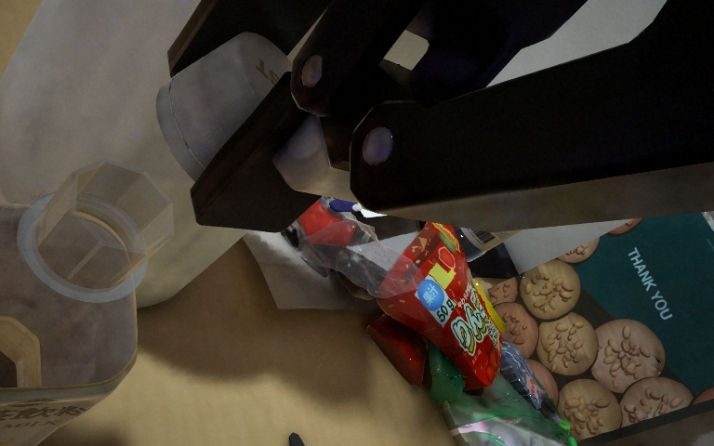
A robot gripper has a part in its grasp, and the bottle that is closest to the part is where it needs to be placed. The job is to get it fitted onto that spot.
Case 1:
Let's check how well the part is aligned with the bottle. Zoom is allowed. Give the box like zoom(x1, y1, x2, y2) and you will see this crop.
zoom(0, 20, 320, 340)
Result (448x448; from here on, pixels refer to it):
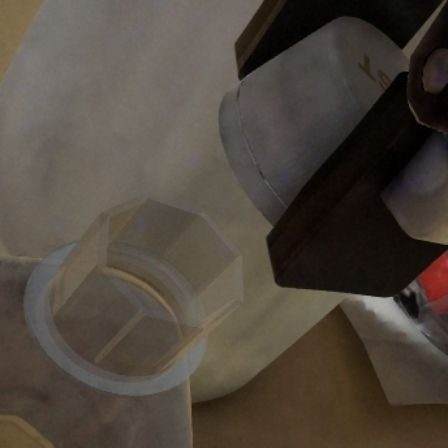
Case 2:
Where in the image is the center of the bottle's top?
[175, 259]
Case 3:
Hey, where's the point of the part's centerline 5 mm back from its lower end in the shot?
[322, 155]
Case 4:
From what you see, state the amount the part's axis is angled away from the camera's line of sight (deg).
59.7°
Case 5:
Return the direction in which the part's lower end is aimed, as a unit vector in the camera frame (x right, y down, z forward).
[-0.82, 0.44, 0.38]
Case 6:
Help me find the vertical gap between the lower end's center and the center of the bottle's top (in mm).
26.6 mm
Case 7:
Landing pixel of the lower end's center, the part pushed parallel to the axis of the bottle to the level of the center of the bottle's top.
[217, 254]
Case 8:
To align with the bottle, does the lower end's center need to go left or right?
Left
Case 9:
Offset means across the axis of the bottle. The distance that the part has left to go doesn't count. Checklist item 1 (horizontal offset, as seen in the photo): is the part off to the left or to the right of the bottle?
Right
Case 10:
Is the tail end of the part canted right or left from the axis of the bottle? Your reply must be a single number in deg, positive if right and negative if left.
9.4
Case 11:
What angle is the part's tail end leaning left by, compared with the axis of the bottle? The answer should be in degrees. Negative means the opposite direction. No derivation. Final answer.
-9.4
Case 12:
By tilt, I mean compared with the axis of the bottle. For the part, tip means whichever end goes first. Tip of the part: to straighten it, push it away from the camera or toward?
Away
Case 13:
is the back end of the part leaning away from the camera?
yes
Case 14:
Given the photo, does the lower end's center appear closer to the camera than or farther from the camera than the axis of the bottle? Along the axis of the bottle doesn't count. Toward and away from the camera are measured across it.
Farther
